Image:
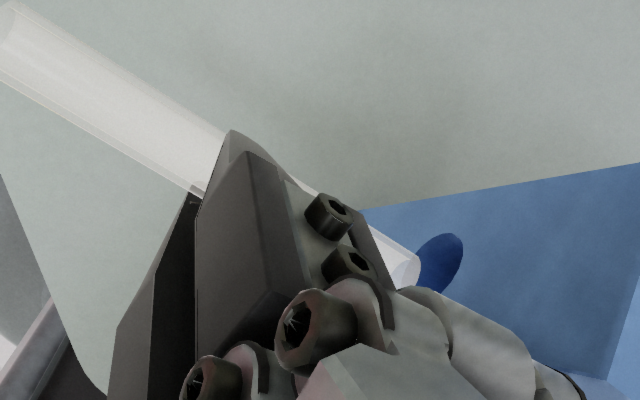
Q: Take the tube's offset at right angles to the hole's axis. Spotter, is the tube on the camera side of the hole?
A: No
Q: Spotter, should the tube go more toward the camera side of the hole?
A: Yes
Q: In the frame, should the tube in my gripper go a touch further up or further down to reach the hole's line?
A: up
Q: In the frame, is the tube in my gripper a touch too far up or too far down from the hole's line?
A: down
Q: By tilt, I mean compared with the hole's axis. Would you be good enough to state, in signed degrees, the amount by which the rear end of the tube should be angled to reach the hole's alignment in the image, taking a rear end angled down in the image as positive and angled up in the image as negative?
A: -4°
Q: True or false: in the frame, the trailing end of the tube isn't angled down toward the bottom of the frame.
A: False
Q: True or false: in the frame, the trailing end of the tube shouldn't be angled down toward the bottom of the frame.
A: True
